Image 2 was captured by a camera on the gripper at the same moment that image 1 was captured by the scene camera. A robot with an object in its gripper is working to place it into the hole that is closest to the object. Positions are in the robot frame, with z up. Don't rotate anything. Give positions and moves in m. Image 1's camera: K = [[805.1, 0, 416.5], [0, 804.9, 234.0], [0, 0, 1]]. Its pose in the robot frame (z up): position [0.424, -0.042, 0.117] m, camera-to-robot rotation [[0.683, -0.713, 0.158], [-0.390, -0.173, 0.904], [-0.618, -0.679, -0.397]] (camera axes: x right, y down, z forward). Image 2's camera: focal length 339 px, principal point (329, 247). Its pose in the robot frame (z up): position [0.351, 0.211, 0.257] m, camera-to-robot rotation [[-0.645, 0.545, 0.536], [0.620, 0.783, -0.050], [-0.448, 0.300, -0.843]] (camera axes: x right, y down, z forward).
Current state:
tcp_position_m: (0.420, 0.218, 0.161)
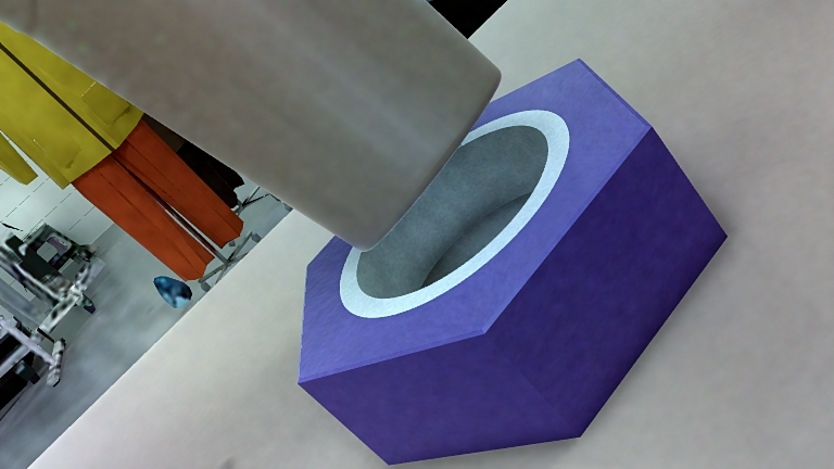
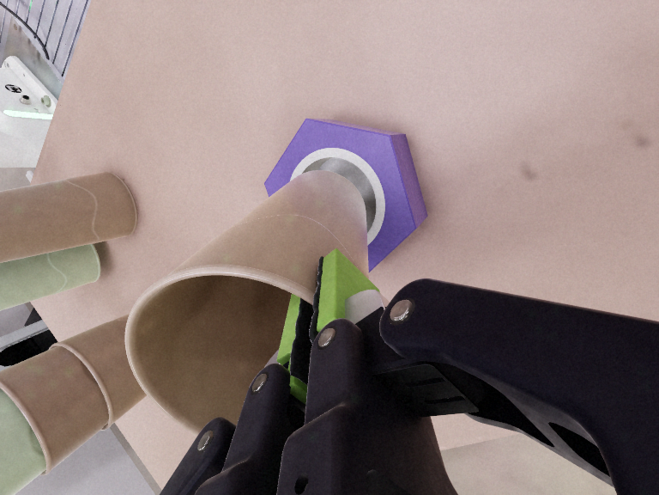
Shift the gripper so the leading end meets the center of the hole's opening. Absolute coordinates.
(0.414, 0.217, 0.149)
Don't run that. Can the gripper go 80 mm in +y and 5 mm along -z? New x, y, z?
(0.420, 0.298, 0.156)
